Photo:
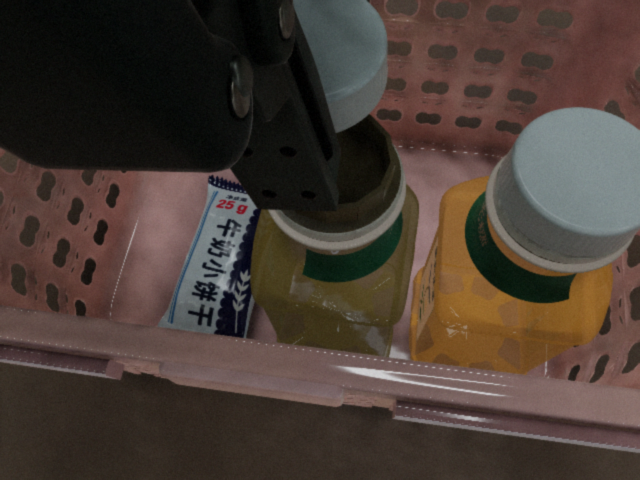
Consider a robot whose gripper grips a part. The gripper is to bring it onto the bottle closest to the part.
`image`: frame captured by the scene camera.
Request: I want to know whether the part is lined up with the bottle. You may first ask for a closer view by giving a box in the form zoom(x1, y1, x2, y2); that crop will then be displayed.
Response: zoom(180, 0, 530, 350)
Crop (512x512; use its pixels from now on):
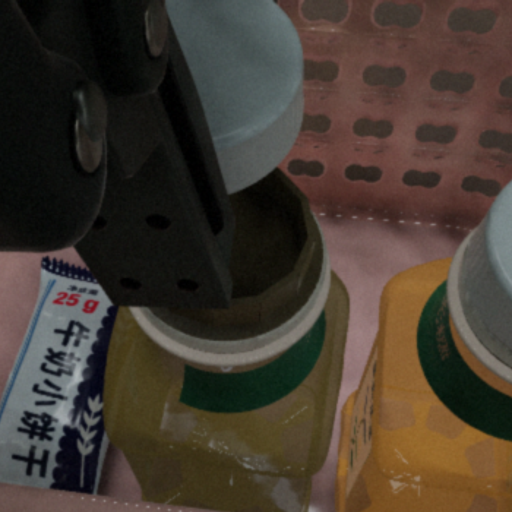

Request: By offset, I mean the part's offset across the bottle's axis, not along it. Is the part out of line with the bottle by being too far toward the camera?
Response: No

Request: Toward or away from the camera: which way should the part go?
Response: Toward the camera

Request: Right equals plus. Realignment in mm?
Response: 5 mm

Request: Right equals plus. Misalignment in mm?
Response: -5 mm

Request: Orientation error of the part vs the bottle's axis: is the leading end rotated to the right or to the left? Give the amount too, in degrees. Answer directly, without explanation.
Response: Right, 0.8°

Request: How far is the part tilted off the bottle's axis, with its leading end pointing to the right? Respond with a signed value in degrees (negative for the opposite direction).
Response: 0.8

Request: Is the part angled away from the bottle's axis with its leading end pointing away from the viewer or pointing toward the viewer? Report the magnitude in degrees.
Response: Toward, 1.0°

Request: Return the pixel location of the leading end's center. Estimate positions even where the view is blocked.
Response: [191, 109]

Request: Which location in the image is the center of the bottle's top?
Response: [224, 227]

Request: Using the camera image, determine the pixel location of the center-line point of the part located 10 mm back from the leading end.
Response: [187, 68]

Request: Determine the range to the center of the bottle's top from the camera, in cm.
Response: 15.1 cm

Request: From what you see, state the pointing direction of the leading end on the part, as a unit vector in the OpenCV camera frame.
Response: [0.06, 0.42, 0.91]

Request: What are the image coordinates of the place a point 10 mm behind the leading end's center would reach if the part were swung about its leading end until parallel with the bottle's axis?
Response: [188, 68]

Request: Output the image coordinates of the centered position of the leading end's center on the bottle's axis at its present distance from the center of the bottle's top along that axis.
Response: [223, 180]

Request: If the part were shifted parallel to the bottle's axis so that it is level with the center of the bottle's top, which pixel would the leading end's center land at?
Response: [195, 160]
